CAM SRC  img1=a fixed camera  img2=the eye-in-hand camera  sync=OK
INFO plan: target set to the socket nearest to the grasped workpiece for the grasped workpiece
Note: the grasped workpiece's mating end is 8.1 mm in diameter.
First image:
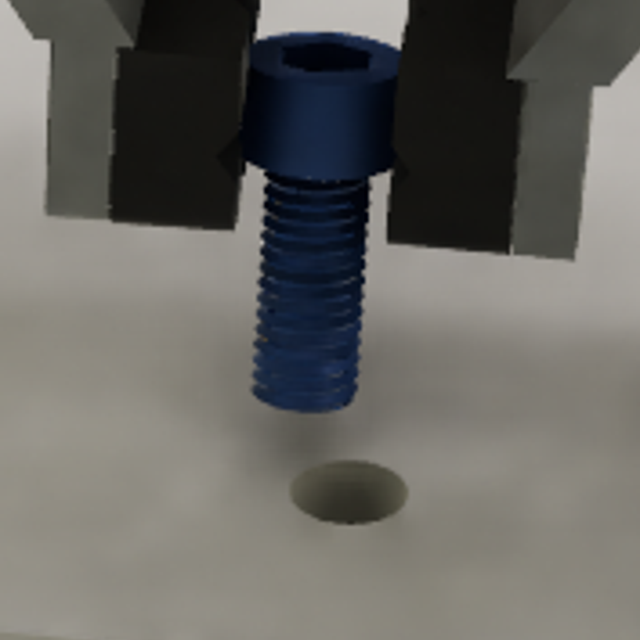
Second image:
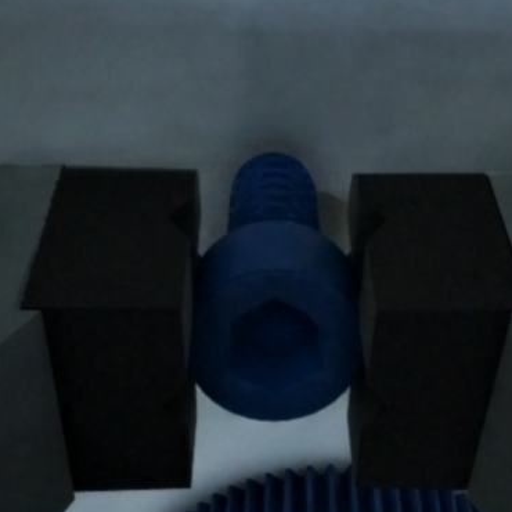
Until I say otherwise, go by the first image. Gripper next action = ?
Swing the grasped workpiece's back end 11° toward the camera, pivoting on its leading end. Move the grasped workpiece 3.6 mm right and 7.3 mm toward the camera. Then slide it straight in.
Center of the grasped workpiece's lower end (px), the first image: (303, 395)
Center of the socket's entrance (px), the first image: (348, 490)
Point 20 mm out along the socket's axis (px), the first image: (356, 268)
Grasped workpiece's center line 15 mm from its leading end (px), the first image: (315, 213)
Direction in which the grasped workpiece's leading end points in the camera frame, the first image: [-0.03, 0.91, 0.42]
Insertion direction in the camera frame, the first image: [0.02, 0.81, 0.58]
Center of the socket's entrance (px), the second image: (312, 227)
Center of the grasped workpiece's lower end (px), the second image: (273, 192)
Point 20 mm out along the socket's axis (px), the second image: (315, 364)
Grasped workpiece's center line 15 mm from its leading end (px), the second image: (274, 264)
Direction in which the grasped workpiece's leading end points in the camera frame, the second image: [-0.04, -0.41, 0.91]
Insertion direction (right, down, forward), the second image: [-0.01, -0.58, 0.81]
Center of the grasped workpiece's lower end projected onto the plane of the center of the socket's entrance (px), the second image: (274, 170)
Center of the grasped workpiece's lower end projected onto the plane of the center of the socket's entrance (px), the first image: (302, 438)
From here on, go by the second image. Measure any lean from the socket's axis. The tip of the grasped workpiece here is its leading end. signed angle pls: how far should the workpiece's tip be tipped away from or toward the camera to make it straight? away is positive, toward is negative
-11°
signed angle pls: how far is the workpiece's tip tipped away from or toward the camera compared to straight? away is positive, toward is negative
+11°
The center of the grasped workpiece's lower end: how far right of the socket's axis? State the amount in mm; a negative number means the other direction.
-3.9
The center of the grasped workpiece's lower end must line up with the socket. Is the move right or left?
Right
